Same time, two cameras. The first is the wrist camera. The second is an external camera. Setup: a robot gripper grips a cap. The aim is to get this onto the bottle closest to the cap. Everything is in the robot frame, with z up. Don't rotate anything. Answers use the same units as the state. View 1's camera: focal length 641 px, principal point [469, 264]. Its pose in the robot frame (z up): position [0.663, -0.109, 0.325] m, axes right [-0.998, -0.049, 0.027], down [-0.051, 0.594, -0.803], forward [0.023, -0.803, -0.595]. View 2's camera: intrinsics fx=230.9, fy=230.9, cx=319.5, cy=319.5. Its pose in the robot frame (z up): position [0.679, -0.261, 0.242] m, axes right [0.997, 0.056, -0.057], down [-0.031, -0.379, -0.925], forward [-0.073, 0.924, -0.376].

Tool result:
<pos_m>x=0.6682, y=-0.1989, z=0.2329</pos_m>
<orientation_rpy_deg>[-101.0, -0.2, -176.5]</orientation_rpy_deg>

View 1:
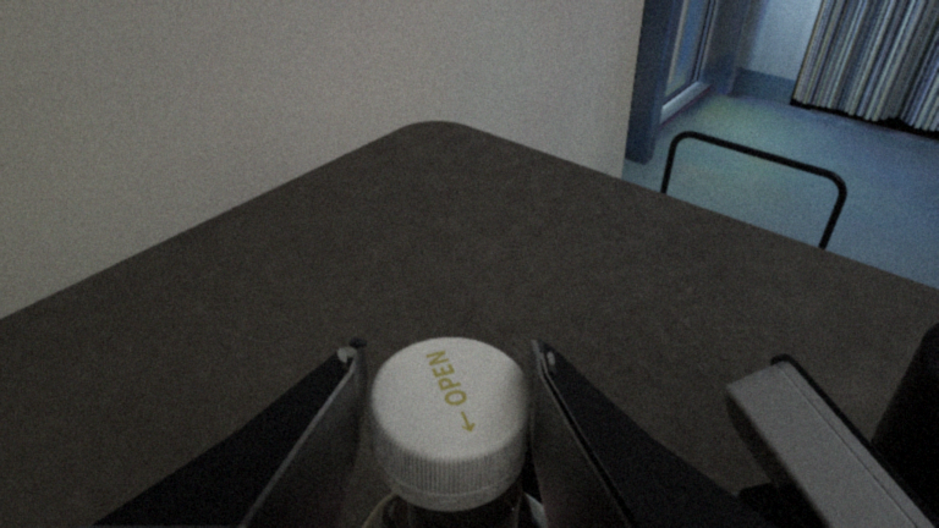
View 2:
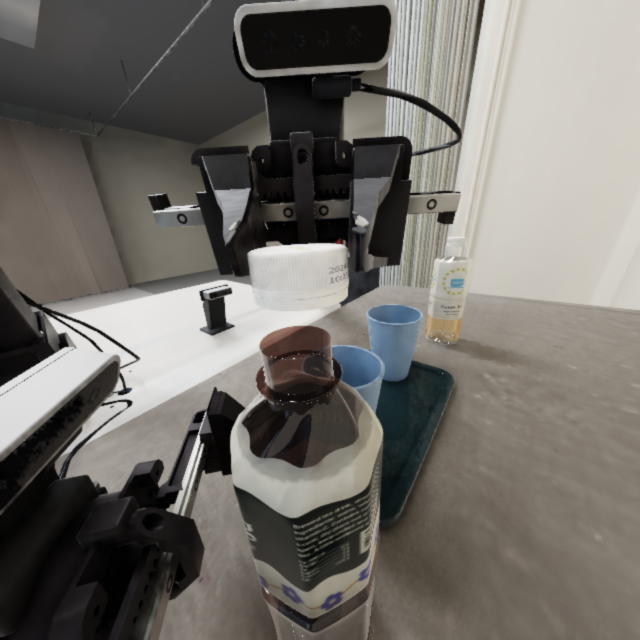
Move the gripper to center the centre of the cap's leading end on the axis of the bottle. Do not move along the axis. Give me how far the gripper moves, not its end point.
x=-0.0031, y=-0.0024, z=0.0000

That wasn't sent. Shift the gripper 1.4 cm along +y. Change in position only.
x=0.0000, y=0.0140, z=0.0000
